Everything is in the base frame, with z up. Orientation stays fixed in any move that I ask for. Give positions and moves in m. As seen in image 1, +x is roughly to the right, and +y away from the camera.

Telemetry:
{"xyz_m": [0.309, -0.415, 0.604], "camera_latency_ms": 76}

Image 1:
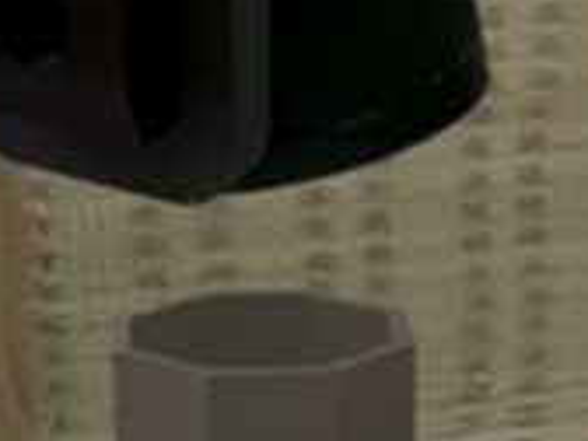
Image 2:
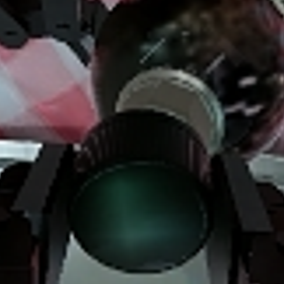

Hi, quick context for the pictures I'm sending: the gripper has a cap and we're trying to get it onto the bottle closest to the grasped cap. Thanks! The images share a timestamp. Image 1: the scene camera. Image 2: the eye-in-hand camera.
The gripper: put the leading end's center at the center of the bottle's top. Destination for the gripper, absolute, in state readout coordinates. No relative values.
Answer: [0.306, -0.413, 0.587]
